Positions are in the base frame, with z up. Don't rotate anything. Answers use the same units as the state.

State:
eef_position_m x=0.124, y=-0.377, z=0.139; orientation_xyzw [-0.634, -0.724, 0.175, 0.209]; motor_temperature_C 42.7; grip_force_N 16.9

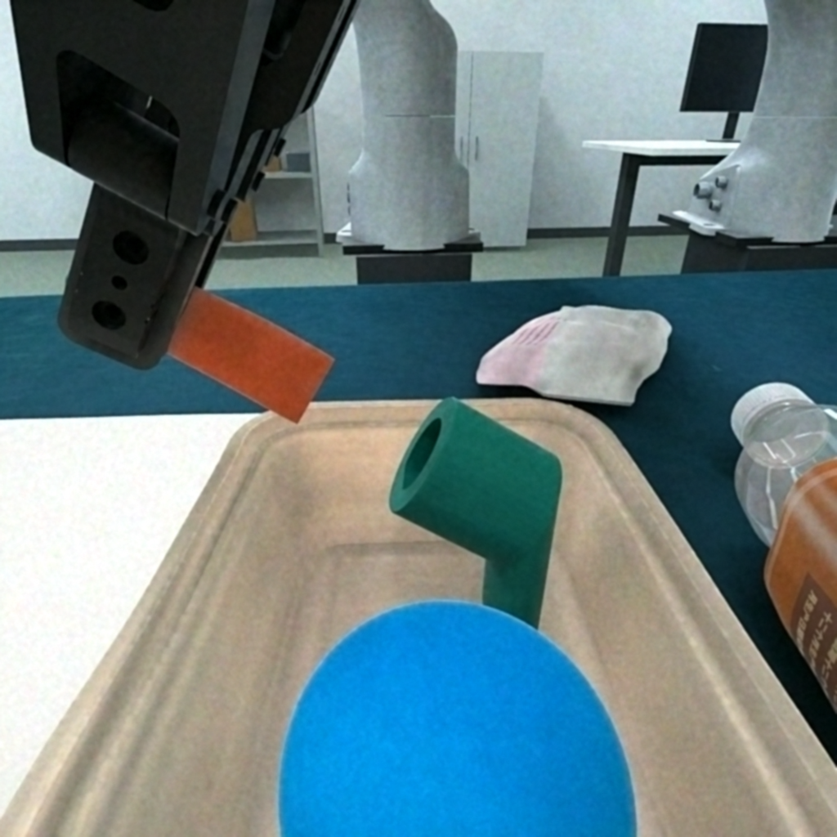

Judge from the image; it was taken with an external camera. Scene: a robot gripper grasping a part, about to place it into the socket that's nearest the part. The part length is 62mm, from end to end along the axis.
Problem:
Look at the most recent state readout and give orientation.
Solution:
[-0.634, -0.724, 0.175, 0.209]
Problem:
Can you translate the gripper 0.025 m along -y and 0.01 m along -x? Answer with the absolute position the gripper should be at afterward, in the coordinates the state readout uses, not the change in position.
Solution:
x=0.114, y=-0.402, z=0.139
